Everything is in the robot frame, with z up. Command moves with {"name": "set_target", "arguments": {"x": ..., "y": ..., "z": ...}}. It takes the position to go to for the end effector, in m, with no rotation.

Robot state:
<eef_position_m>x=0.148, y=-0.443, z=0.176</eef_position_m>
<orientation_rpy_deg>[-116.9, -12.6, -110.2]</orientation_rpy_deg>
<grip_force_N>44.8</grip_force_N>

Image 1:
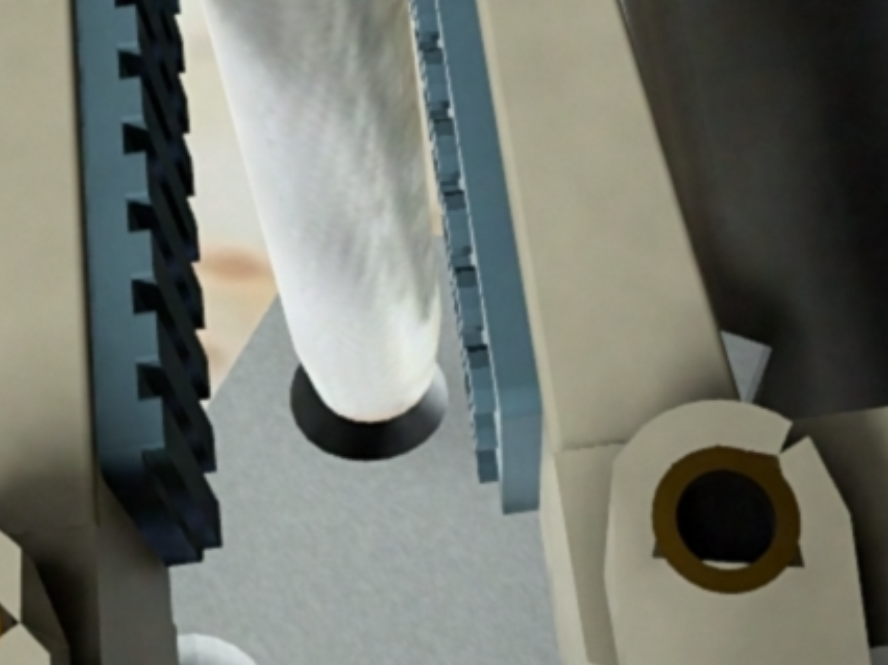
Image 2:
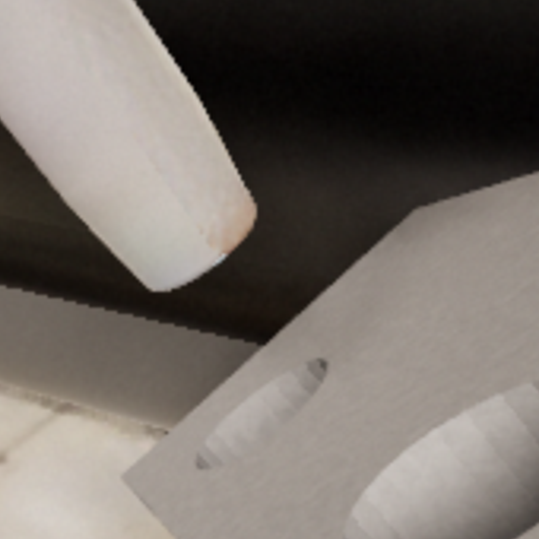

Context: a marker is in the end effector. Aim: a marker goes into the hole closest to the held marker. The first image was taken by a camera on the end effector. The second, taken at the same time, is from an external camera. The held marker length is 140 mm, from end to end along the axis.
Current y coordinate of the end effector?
-0.443

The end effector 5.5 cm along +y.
{"name": "set_target", "arguments": {"x": 0.148, "y": -0.388, "z": 0.176}}

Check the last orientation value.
[-116.9, -12.6, -110.2]
